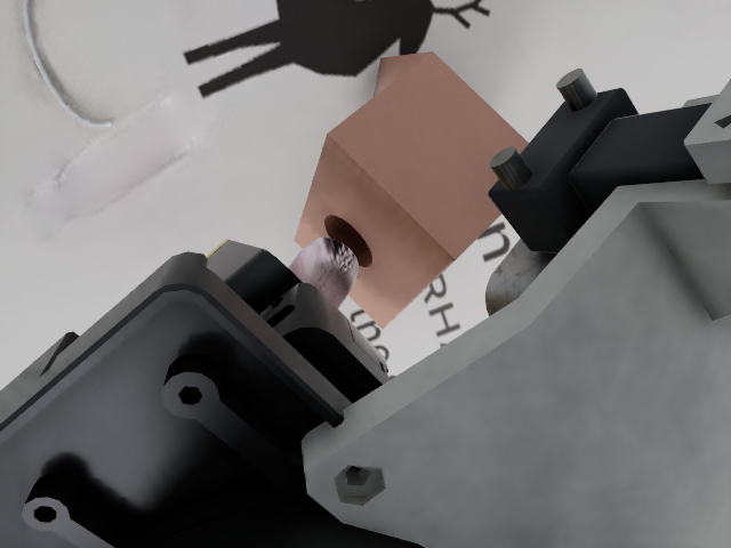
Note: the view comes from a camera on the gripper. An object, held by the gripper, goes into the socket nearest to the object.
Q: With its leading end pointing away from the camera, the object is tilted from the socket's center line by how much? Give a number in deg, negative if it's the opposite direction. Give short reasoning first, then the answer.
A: Leading end at (338, 252)
10 mm back along its center line: (322, 275)
If it were straight, that would be at (315, 273)
The difference has a component of 2.1 px nearer to the camera
At about 1.11 px/mm, that's 2.1 / 1.11 = 1.9 mm
Its back end leans asin(1.9 / 10) = 11° that way, so its leading end points further from the camera
So: 11
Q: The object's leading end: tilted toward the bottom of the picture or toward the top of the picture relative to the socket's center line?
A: Up
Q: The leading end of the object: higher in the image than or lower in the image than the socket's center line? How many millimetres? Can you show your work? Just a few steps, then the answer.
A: Leading end at (338, 252), socket at (348, 241)
Gap along the axis ≈ 5.0 mm
Pushed straight in, it lands at (349, 242)
Its miss has a component of 1.6 px toward the bottom of the picture
Scale that way ≈ 3.22 px/mm
Offset = 1.6 / 3.22 = 0.5 mm
So: 0.5 mm lower
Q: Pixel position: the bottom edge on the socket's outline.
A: (370, 266)
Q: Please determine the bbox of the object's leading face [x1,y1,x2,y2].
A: [316, 233, 360, 270]
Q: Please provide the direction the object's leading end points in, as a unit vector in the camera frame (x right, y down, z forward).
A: [0.46, -0.71, 0.54]
